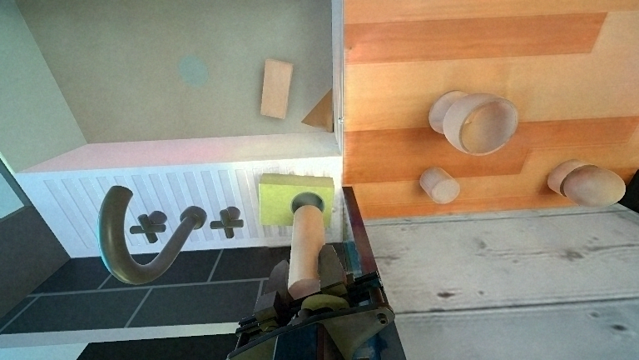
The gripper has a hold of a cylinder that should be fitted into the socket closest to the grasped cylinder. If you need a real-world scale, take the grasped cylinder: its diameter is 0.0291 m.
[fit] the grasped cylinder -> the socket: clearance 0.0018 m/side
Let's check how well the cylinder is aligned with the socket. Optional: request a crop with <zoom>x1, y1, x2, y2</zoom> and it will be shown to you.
<zoom>210, 170, 370, 330</zoom>
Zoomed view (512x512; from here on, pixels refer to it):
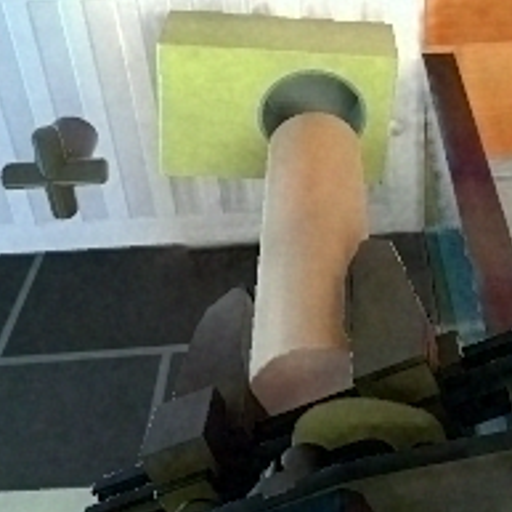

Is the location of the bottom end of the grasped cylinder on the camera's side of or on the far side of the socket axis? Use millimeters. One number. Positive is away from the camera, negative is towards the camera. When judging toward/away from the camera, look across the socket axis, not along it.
6.6

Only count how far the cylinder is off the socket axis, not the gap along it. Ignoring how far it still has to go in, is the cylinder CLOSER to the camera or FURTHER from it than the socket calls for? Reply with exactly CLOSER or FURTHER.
FURTHER

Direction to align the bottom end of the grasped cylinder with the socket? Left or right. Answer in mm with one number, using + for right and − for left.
-0.6

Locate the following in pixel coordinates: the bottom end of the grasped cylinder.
(314, 151)

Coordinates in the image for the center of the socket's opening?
(312, 117)

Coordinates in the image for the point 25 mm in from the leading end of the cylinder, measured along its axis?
(314, 202)

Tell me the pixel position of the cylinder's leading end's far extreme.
(314, 188)

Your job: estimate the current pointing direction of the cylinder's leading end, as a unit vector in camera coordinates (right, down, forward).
[-0.05, -0.45, 0.89]

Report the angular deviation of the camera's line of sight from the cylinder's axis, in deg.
35

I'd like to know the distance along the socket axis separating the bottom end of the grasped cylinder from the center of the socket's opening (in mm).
9.6

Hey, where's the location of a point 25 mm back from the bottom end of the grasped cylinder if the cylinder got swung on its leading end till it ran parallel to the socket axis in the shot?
(314, 203)

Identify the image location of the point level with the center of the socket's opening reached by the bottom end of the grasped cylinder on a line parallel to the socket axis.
(314, 133)
